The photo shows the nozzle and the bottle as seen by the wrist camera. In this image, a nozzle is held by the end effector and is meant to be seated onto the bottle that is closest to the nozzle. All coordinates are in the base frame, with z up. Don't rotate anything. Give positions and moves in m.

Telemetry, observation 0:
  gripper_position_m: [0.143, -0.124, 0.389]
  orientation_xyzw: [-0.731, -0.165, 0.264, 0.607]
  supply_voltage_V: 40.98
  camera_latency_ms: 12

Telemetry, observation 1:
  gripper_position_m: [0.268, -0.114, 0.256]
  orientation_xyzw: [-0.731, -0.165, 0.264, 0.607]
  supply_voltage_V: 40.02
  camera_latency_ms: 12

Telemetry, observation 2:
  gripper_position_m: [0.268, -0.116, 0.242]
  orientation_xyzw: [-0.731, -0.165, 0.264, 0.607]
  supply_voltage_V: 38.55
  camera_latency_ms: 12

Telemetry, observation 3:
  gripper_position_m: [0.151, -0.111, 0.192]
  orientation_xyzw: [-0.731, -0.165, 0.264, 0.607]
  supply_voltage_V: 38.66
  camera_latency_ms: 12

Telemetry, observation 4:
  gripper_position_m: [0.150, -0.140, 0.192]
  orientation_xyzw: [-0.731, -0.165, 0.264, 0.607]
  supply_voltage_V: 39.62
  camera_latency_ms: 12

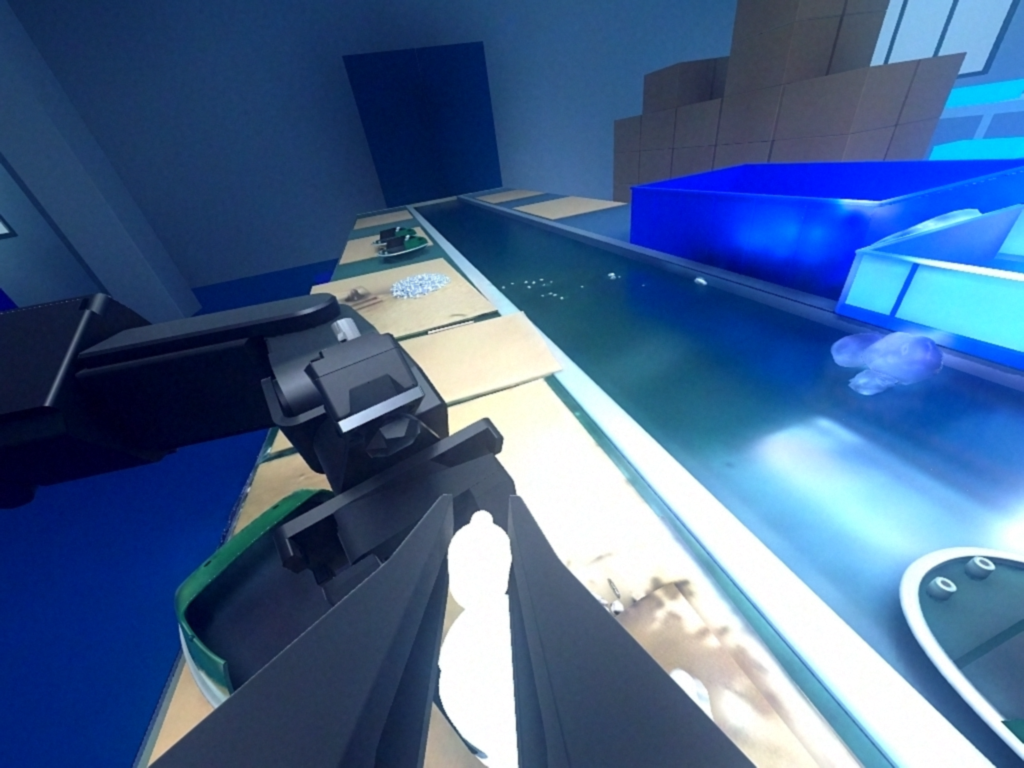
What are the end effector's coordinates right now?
[0.150, -0.140, 0.192]
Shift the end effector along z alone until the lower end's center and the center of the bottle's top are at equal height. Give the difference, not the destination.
[0.000, 0.000, -0.029]
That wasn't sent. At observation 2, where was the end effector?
[0.268, -0.116, 0.242]
